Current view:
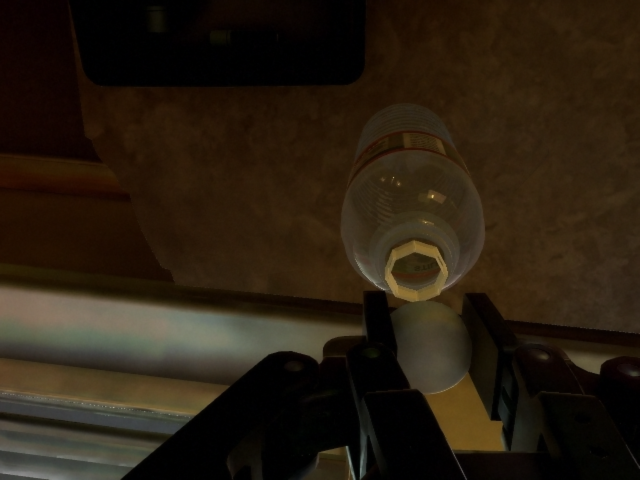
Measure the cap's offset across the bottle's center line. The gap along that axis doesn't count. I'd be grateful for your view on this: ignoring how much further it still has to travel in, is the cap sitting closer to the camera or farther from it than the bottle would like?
farther
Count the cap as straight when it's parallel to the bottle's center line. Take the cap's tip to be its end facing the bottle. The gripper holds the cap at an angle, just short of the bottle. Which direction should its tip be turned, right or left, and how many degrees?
Right, 5.7 degrees
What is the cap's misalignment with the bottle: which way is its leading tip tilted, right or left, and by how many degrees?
Left, 5.7 degrees
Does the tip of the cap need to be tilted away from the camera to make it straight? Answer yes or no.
no
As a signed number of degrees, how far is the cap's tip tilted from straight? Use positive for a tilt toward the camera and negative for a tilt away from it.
-4.9°
